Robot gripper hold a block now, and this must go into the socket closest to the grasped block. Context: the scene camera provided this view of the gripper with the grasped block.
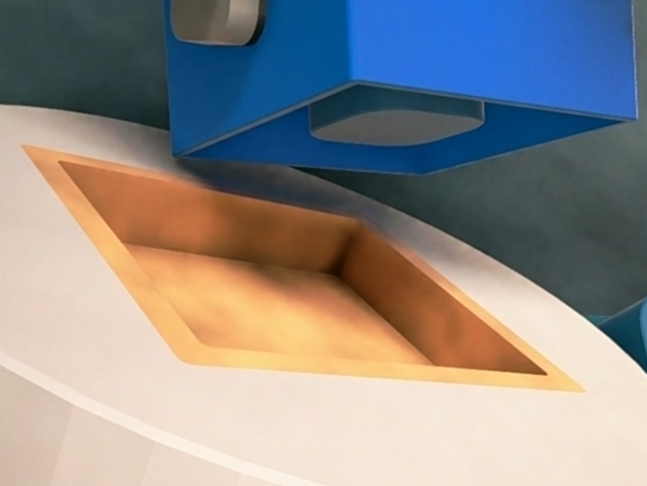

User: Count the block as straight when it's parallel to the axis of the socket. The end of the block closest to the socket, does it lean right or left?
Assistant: It leans right.

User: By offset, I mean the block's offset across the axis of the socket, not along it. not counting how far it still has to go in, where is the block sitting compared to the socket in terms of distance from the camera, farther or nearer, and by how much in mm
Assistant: farther, 28.4 mm

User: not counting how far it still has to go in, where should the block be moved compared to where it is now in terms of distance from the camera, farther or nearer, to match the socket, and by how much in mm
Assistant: nearer, 28.4 mm

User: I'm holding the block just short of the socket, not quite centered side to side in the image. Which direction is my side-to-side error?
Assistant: Rightward.

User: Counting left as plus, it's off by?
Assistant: -7.9 mm

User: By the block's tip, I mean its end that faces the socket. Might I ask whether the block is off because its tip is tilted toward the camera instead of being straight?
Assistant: Yes

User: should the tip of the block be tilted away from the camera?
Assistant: yes
